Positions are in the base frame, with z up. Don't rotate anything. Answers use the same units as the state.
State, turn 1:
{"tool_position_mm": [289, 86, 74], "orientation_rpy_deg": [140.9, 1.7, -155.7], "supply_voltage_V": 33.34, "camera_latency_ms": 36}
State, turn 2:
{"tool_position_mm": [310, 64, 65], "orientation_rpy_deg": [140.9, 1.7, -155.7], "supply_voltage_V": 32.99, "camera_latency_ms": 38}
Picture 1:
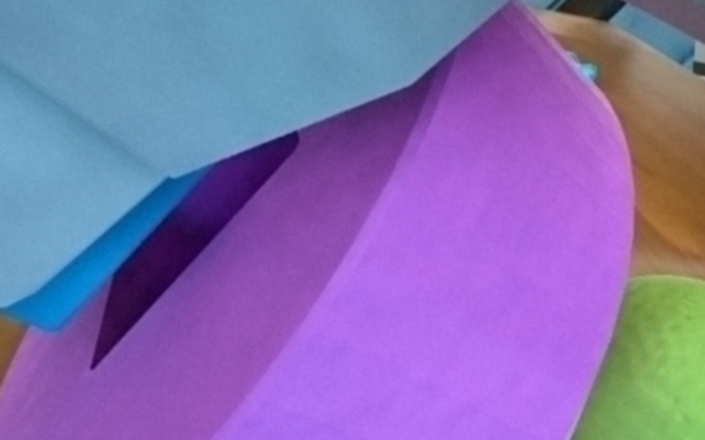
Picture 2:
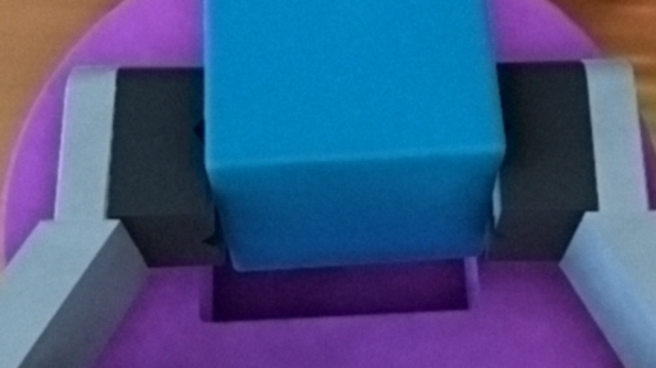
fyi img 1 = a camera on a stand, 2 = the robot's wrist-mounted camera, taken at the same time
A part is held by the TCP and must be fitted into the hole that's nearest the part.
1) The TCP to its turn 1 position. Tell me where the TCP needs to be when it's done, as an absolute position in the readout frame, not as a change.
[289, 86, 74]
